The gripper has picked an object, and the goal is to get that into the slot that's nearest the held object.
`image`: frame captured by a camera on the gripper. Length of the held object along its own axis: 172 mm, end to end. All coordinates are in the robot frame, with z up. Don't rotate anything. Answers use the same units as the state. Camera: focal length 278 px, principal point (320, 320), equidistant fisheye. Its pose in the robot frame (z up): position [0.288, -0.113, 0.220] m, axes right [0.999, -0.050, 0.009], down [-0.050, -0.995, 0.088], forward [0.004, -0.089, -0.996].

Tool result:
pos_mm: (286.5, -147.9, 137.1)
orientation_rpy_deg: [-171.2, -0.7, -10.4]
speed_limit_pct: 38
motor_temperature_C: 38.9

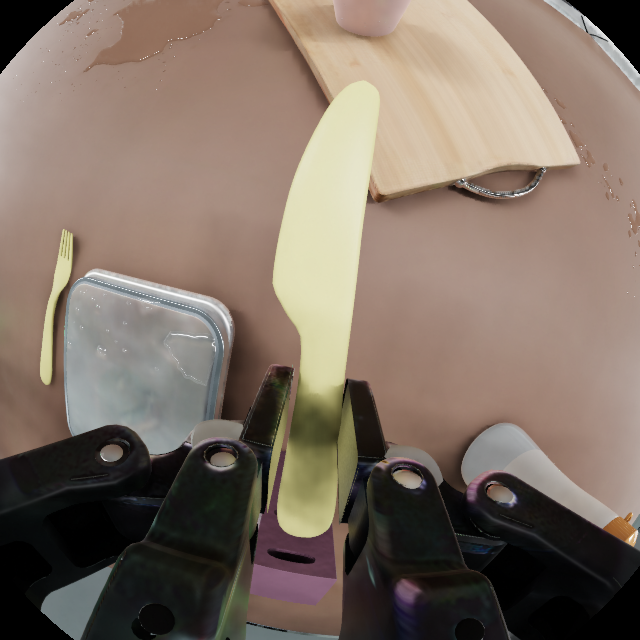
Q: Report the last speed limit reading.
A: 38%

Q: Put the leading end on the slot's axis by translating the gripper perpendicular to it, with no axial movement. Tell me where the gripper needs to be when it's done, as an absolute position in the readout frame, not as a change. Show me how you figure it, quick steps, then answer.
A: Now at (286.5, -147.9, 137.1)
Move by (0.2, -0.1, -0.3)
x: 286.5 + 0.2 = 286.7
y: -147.9 - 0.1 = -148.0
z: 137.1 - 0.3 = 136.8
=> (286.7, -148.0, 136.8)
